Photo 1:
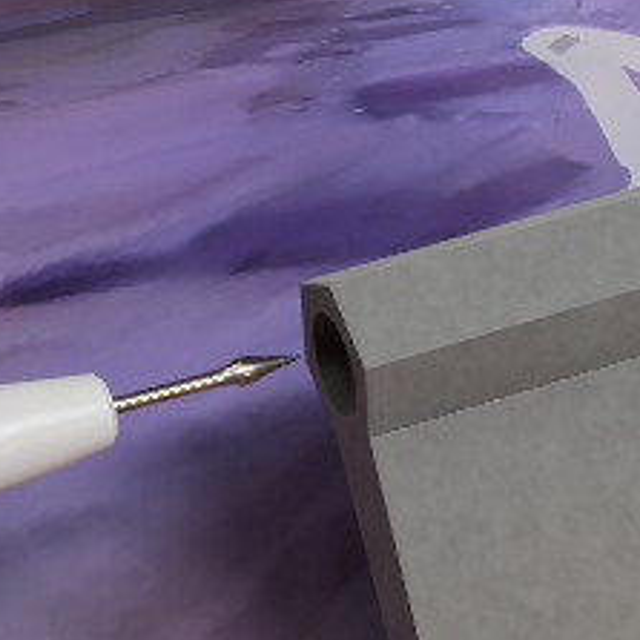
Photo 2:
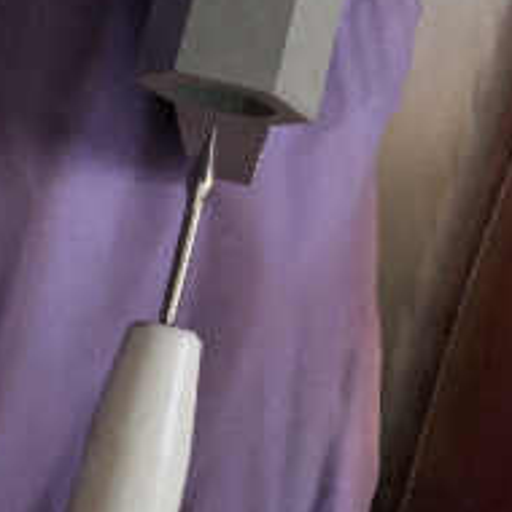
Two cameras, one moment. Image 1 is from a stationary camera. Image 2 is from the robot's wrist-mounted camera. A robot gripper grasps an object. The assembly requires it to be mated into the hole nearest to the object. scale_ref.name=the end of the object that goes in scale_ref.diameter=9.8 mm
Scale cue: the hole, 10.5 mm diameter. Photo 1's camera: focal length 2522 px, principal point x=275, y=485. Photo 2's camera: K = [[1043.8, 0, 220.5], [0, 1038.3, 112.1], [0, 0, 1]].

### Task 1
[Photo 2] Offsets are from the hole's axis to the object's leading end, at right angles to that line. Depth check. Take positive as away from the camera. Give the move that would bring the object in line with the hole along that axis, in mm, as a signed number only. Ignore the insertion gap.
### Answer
+2
